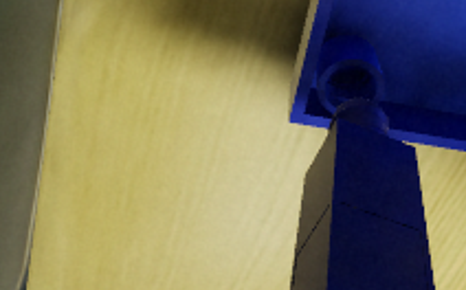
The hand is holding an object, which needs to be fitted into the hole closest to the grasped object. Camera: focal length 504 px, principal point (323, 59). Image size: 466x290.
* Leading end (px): (359, 118)
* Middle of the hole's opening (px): (350, 89)
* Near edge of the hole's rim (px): (346, 66)
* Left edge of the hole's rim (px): (324, 93)
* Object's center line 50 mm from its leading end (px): (358, 217)
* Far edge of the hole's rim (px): (354, 110)
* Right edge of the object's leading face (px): (384, 115)
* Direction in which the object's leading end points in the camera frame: [0.06, -0.52, 0.85]
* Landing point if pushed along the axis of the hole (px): (350, 74)
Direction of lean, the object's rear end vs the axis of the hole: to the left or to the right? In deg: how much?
Left, 7°
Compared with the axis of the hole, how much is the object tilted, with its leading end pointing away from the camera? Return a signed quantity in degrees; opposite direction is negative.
-1
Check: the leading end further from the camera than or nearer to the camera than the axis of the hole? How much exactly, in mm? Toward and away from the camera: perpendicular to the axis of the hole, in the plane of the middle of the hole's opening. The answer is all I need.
Nearer, 8.0 mm
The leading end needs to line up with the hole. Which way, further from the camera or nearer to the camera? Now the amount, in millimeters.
Further, 8.0 mm
